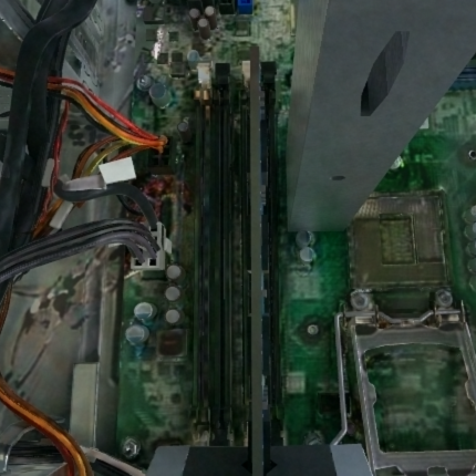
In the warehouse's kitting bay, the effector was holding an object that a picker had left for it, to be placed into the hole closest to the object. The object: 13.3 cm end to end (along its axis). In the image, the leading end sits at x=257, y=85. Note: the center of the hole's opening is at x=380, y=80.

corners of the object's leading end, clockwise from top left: x=250, y=46, x=259, y=46, x=262, y=114, x=255, y=114
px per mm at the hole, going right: 5.9
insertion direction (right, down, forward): [-0.02, -0.97, 0.25]
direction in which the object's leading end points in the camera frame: [-0.01, -0.98, 0.18]
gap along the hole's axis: 1.1 mm
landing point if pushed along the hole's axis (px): x=257, y=79
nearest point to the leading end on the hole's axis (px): x=381, y=86
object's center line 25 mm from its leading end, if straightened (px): x=258, y=230
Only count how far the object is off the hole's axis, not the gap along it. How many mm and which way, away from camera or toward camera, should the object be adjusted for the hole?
3.4 mm away from the camera.
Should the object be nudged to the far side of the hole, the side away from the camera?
Yes
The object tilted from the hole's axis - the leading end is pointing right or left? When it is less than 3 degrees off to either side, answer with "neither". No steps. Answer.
neither
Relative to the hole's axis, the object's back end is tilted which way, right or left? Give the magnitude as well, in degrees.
1 degree left
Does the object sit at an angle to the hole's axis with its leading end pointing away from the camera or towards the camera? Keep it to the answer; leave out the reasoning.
towards
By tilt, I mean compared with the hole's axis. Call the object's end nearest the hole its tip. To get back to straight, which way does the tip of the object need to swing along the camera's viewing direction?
Away from the camera
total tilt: 4 degrees
